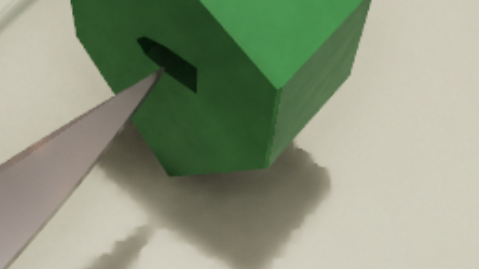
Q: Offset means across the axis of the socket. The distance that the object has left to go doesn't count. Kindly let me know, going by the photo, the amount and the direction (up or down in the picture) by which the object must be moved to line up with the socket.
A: Up, 0.6 mm

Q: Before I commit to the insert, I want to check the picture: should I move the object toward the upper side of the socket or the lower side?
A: Move it toward the upper side in the picture.

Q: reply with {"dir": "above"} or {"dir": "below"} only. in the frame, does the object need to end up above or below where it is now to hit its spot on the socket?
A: {"dir": "above"}

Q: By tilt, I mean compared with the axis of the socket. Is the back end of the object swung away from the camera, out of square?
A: No

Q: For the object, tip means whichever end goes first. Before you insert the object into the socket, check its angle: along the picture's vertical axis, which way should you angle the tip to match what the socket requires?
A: Up

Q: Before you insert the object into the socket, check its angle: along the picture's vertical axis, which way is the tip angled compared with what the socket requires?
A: Down
